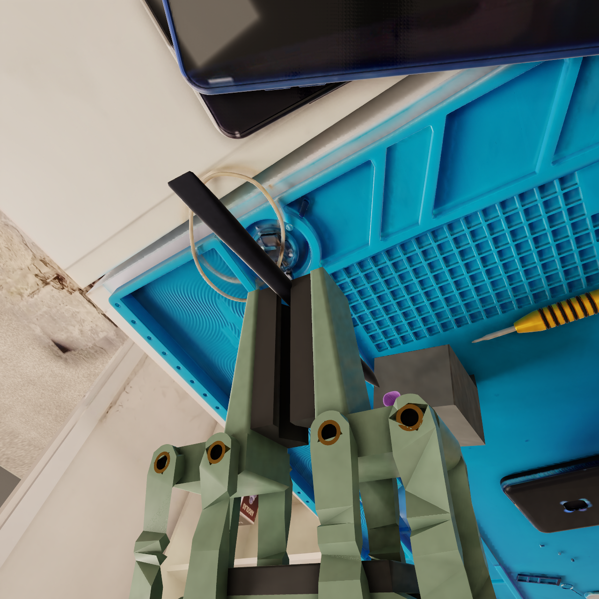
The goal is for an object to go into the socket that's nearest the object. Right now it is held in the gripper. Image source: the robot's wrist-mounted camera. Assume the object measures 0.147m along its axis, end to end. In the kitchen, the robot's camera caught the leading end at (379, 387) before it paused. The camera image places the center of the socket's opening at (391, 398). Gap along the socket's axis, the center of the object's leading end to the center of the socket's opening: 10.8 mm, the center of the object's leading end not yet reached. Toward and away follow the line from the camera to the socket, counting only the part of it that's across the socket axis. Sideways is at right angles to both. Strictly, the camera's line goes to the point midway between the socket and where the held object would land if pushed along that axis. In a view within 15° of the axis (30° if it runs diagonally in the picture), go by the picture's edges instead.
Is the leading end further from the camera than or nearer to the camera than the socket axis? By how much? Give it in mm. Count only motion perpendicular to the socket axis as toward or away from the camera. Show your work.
Leading end at (379, 387), socket at (391, 398)
Gap along the axis ≈ 10.8 mm
Pushed straight in, it lands at (388, 396)
Its miss has a component of 4.7 px further from the camera
Scale that way ≈ 1.7 px/mm
Offset = 4.7 / 1.7 = 2.8 mm
Final answer: 2.8 mm further
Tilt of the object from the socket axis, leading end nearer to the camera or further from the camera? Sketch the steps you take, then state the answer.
Leading end at (379, 387)
50 mm back along its center line: (338, 344)
If it were straight, that would be at (330, 337)
The difference has a component of 9.7 px nearer to the camera
At about 1.73 px/mm, that's 9.7 / 1.73 = 5.6 mm
Its tail end leans asin(5.6 / 50) = 6° that way, so its leading end points further from the camera
Final answer: Further
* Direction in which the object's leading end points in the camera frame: [0.48, 0.51, 0.71]
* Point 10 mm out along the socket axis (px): (383, 390)
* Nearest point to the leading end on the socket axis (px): (383, 390)
